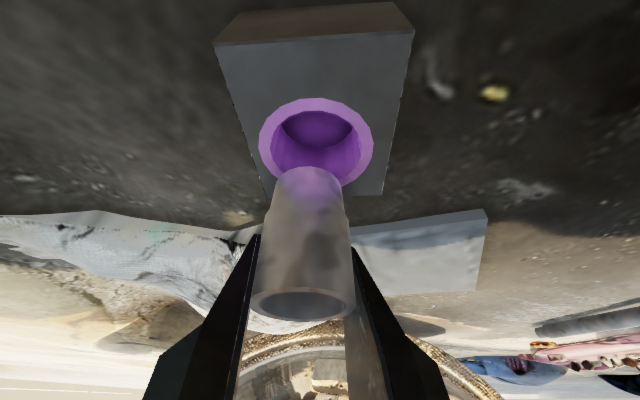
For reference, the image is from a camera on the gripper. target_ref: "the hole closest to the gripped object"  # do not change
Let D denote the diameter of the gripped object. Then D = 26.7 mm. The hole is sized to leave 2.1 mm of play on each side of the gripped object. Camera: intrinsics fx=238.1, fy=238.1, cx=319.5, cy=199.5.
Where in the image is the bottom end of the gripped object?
(308,191)

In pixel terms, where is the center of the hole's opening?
(315,152)

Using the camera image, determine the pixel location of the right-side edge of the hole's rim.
(361,155)

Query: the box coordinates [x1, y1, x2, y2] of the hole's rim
[269, 110, 361, 184]

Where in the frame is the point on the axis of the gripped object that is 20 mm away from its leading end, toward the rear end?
(306,239)

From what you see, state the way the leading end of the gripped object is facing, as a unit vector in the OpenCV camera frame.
[0.01, -0.75, 0.66]

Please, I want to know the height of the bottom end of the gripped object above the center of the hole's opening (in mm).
6.8

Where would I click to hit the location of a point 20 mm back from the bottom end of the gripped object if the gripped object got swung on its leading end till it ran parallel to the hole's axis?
(305,239)

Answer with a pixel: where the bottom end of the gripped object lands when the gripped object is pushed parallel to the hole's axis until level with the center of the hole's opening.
(309,178)

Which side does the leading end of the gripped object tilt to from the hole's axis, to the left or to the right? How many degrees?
1° left

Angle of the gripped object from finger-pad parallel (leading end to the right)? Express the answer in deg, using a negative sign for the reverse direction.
1

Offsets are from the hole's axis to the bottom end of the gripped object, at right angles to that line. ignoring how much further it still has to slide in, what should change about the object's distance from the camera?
make it closer

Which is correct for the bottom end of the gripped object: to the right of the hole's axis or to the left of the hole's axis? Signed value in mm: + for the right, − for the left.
-1.8

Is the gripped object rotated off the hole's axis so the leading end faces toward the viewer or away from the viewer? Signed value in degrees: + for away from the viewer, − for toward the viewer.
1

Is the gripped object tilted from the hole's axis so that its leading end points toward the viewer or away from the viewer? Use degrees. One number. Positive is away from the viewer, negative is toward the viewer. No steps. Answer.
1
